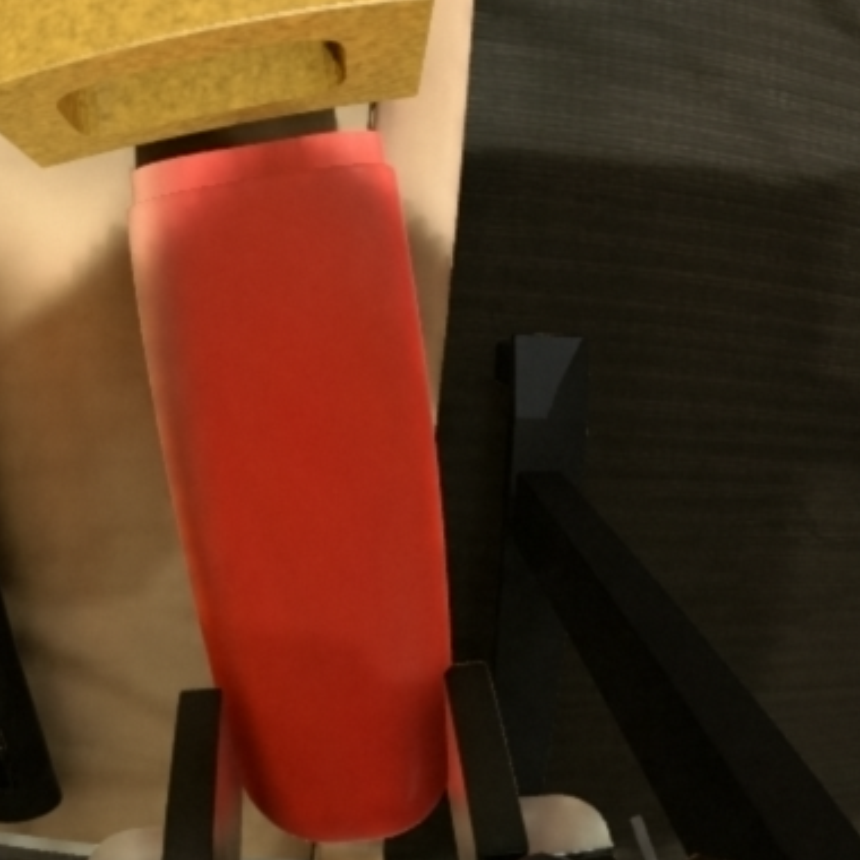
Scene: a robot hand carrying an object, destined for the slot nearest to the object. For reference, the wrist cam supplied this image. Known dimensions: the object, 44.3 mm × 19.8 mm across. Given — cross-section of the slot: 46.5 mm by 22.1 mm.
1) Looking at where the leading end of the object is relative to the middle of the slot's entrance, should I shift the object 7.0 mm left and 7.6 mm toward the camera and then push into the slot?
Yes. It's already straight, so go ahead.

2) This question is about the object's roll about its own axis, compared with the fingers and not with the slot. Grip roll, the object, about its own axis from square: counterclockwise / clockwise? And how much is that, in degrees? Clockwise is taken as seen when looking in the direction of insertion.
1° counterclockwise

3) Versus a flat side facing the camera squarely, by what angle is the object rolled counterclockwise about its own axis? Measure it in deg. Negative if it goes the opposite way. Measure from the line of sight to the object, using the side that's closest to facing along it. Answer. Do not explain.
4
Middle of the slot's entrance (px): (203,88)
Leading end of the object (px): (256,162)
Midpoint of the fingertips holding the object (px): (337,712)
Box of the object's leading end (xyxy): [132, 128, 380, 195]
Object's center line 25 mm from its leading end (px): (277,303)
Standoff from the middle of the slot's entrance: 11.8 mm
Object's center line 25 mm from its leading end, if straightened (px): (278,303)
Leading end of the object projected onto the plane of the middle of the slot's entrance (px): (247,100)
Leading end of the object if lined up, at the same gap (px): (211,152)
